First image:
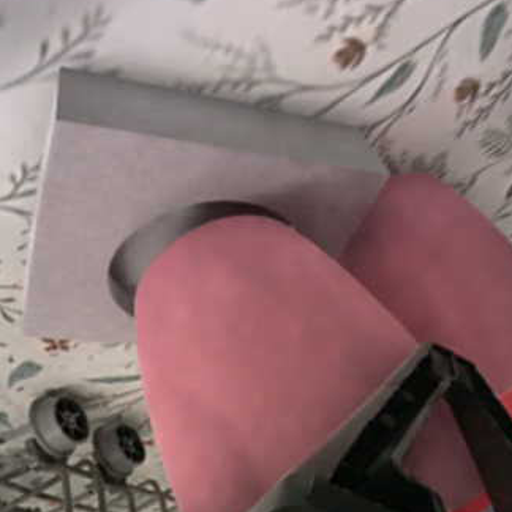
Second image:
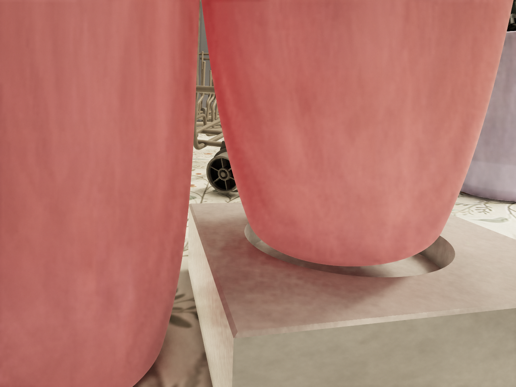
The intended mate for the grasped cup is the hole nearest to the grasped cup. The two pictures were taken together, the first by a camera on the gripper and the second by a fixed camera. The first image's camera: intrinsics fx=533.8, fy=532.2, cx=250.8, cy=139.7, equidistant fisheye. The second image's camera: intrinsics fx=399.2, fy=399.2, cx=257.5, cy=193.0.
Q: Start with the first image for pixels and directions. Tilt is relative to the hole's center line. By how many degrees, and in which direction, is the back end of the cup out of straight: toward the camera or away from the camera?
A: 3°, toward the camera

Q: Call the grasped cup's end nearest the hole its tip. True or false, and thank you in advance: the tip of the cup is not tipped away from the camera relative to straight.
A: False

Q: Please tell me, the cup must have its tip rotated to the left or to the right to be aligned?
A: To the right.

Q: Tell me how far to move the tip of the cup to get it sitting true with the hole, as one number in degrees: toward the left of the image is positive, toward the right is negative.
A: -10°

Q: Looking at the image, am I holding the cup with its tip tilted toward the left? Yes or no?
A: Yes

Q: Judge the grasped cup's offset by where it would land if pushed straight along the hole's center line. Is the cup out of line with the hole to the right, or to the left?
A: right

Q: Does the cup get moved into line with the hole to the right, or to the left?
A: left

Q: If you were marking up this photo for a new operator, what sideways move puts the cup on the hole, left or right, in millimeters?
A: Left, 3.3 mm
